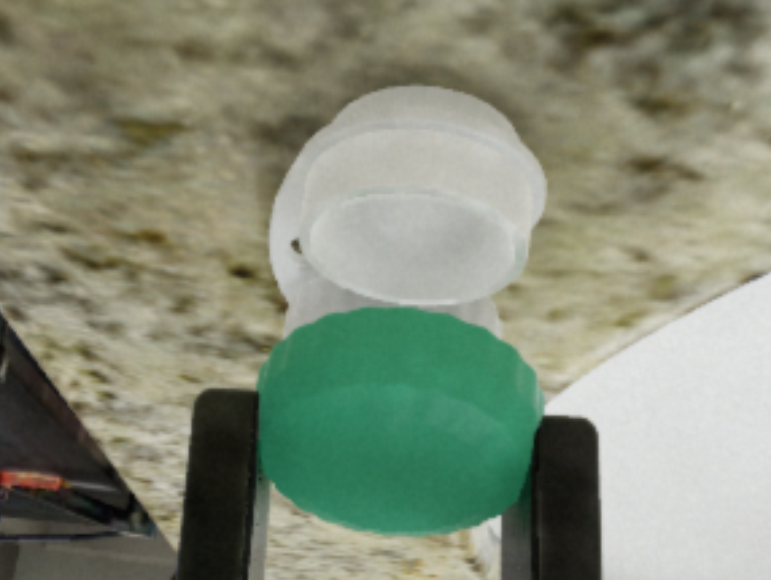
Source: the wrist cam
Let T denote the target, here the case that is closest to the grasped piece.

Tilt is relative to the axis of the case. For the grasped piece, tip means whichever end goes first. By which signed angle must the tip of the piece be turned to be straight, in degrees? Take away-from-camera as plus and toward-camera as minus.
-15°
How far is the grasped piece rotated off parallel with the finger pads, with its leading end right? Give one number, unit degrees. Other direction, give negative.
3
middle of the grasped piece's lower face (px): [398, 402]
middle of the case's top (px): [411, 252]
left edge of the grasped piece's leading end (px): [257, 387]
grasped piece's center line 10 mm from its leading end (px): [391, 476]
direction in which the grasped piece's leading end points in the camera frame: [0.13, -0.82, 0.56]
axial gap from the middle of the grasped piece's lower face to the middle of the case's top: 19 mm
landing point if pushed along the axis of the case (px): [416, 252]
